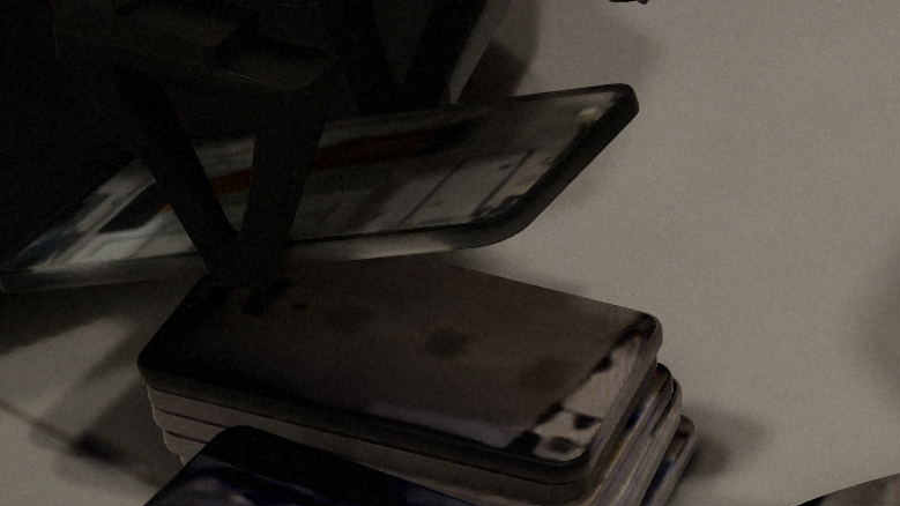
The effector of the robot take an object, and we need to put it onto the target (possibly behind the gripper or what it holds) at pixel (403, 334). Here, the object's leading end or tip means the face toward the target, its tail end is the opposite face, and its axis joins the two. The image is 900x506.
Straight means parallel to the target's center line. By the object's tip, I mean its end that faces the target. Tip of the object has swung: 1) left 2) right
2

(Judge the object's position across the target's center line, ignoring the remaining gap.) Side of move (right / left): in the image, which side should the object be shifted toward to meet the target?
Right

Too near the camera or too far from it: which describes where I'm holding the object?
Too far from it.

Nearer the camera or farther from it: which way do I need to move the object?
Nearer the camera.

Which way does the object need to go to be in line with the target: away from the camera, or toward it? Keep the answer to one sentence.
It needs to go toward the camera.

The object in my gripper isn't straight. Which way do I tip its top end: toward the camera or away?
Toward the camera.
